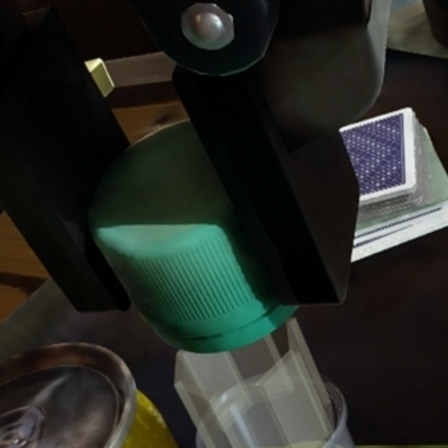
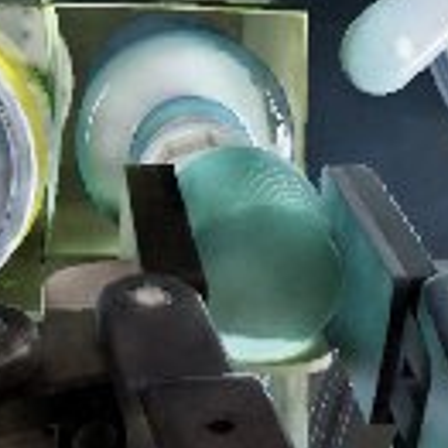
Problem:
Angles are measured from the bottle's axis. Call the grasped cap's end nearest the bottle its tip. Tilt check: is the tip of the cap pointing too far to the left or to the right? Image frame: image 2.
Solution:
left
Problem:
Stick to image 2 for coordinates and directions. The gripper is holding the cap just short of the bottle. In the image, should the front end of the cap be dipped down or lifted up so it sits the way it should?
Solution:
down
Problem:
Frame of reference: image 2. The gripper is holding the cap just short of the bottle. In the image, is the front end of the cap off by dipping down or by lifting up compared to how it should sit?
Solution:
up
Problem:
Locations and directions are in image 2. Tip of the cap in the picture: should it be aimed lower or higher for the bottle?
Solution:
lower
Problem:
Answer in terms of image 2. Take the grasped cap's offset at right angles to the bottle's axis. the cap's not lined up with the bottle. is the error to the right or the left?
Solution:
to the right
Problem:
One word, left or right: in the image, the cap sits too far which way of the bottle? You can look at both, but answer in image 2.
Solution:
right
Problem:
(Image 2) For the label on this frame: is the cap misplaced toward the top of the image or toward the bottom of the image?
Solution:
Top
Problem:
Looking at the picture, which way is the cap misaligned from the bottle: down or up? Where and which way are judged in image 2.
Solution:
Up
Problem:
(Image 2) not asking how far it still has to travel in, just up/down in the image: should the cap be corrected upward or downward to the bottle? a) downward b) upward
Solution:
a
